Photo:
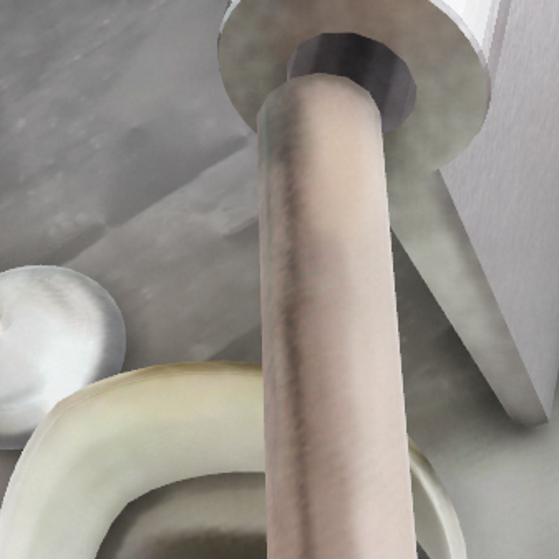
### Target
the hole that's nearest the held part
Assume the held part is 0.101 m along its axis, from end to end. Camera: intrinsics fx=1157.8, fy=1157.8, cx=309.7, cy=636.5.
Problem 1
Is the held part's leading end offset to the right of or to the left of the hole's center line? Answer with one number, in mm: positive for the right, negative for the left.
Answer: -2.0
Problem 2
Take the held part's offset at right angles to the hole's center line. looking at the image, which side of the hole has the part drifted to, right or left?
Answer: left
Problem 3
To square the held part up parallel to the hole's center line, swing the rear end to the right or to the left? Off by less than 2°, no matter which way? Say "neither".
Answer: left
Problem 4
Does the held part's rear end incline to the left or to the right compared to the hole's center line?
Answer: right
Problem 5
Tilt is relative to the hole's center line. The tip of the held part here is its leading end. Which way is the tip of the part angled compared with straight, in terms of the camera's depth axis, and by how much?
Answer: Away from the camera, 9°
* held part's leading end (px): x=318, y=125
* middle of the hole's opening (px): x=351, y=86
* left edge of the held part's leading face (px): x=256, y=117
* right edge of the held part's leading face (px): x=379, y=133
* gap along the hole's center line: 4.4 mm
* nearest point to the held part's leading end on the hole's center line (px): x=340, y=126
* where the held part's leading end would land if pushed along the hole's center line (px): x=328, y=86
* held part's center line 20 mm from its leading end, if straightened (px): x=267, y=316
